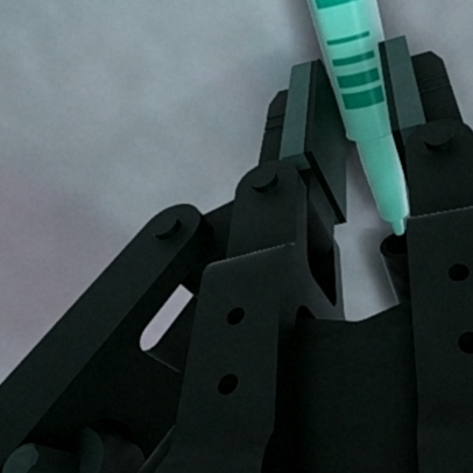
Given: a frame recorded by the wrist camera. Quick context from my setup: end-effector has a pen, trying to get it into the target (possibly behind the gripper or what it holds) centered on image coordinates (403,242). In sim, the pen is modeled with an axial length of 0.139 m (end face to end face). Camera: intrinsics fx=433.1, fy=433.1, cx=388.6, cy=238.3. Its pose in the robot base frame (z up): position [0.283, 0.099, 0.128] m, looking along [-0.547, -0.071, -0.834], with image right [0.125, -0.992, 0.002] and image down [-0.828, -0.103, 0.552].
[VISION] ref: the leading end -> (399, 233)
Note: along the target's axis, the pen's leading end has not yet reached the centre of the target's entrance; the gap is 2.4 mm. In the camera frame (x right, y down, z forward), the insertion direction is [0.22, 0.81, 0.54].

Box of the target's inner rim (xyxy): [385, 232, 421, 253]
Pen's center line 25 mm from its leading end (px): (383, 166)
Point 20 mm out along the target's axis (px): (389, 190)
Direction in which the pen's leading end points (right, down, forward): [0.21, 0.81, 0.55]
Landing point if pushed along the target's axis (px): (401, 239)
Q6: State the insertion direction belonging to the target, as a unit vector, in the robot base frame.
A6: [-0.94, -0.34, 0.00]
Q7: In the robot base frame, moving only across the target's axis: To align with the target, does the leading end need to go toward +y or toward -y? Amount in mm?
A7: 0.5 mm -y
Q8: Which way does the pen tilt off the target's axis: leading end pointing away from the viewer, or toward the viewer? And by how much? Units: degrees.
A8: 1 degree away
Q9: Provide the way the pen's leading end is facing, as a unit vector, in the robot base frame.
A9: [-0.94, -0.33, -0.02]
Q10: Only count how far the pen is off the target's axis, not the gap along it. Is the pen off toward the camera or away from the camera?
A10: away from the camera
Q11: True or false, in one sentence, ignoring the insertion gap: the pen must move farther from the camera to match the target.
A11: False, it must not move farther from the camera.
